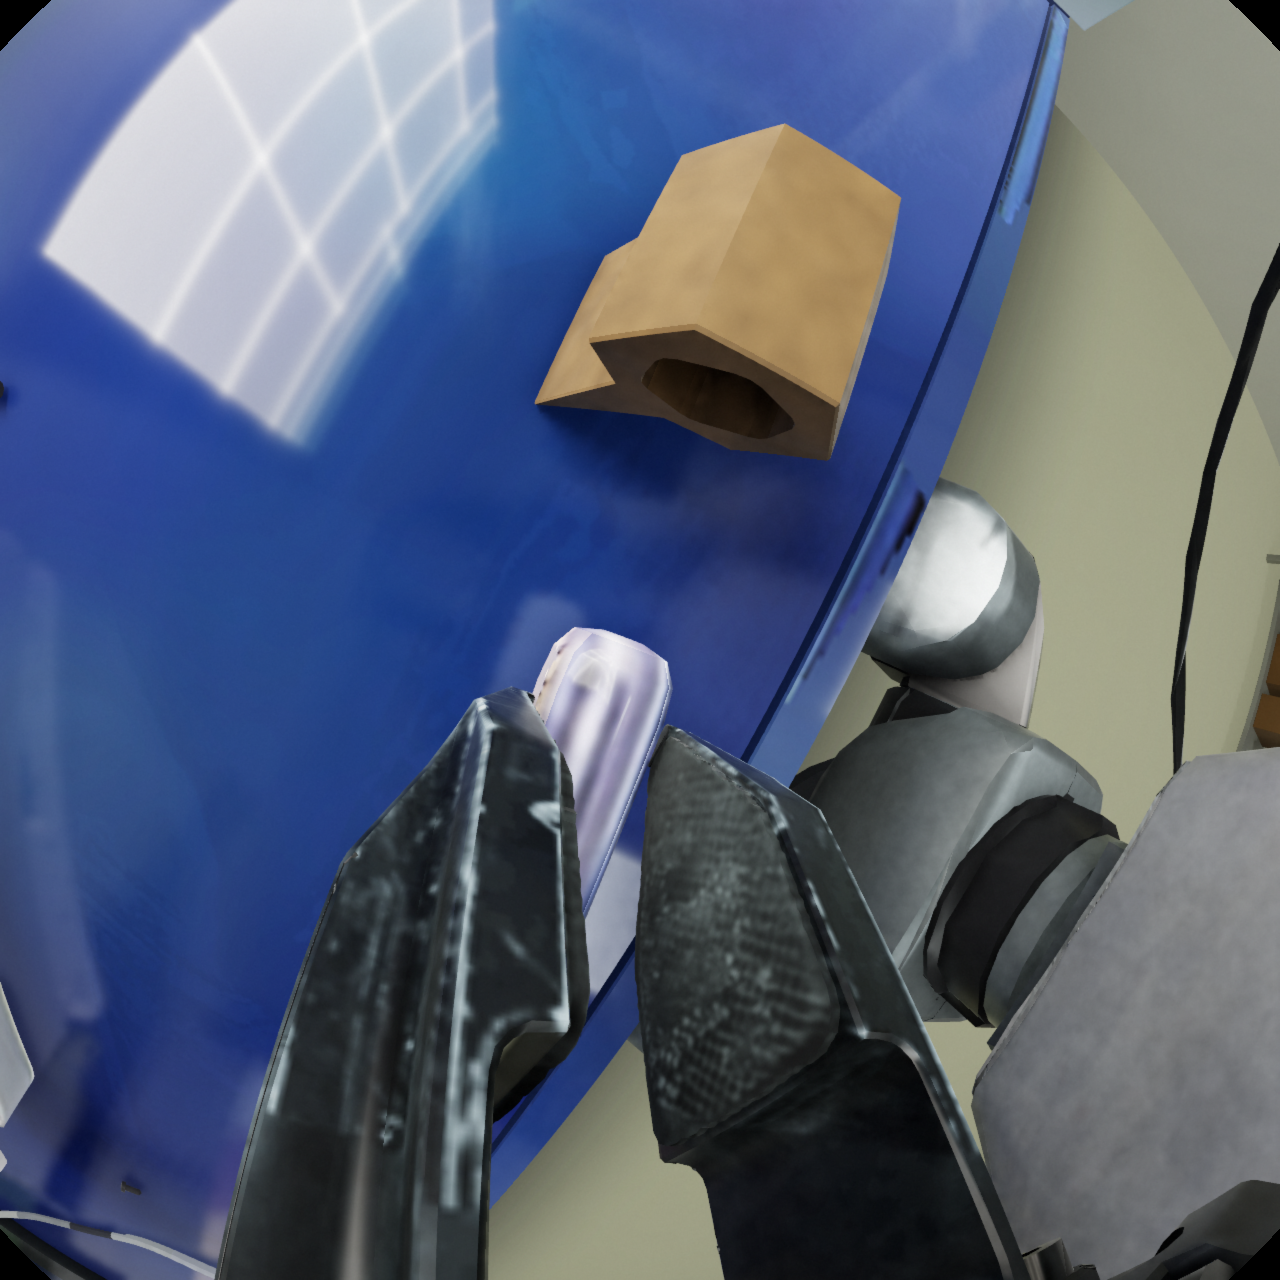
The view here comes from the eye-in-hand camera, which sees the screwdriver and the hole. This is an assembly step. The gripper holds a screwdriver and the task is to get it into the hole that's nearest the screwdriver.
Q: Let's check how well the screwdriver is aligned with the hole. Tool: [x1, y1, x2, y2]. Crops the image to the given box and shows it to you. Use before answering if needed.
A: [480, 310, 1060, 890]
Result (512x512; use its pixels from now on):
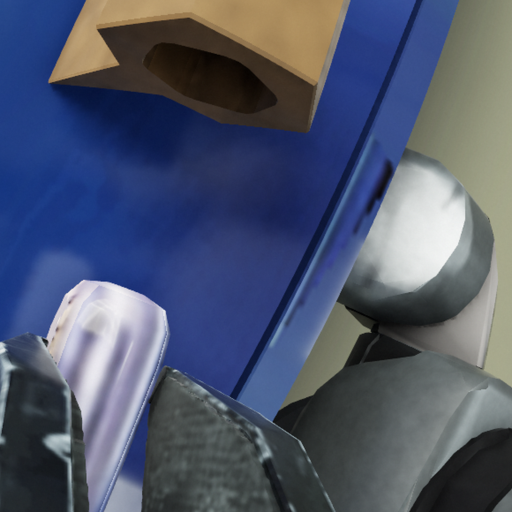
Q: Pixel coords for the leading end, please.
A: (126, 289)
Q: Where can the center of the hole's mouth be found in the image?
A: (208, 80)
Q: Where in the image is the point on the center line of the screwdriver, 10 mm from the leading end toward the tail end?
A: (103, 351)
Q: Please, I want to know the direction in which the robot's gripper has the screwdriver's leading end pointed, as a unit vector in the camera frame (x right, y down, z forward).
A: [0.35, -0.94, 0.03]
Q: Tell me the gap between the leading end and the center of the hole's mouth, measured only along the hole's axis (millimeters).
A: 33.7
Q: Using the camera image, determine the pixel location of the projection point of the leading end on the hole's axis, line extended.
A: (127, 290)
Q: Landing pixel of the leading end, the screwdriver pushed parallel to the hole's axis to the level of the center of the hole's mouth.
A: (205, 86)
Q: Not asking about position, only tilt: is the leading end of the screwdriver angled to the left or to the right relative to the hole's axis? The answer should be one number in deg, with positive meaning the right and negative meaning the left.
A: 0
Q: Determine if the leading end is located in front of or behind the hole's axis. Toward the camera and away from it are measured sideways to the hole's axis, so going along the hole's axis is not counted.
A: behind
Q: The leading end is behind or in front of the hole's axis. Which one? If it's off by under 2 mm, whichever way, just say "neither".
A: behind
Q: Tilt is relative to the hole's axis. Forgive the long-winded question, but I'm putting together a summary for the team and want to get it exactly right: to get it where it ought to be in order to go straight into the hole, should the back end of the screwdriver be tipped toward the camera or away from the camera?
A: Away
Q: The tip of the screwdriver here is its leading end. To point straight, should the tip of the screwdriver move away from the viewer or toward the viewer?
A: toward
